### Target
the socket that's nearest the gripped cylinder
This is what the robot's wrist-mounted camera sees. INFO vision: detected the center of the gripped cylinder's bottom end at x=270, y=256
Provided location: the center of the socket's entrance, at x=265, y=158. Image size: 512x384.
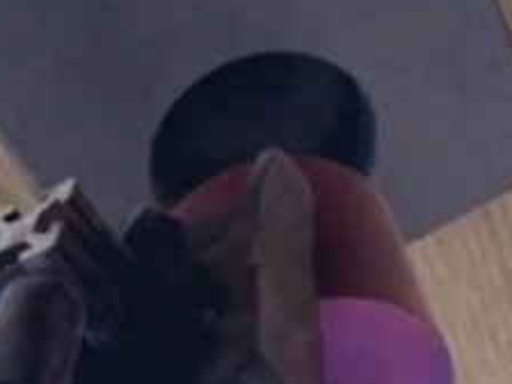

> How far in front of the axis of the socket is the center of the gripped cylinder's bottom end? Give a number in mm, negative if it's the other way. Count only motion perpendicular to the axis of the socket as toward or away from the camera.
-3.5
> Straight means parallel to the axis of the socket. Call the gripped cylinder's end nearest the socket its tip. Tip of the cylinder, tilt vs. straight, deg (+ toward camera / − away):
5.7°
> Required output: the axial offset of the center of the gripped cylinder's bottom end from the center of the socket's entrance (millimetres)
35.4 mm
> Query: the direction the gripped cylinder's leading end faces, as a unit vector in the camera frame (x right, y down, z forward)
[-0.18, -0.58, 0.79]
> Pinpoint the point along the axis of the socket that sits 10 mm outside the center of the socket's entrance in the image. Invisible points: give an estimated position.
x=270, y=177
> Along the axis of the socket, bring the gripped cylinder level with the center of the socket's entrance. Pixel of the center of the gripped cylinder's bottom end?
x=252, y=179
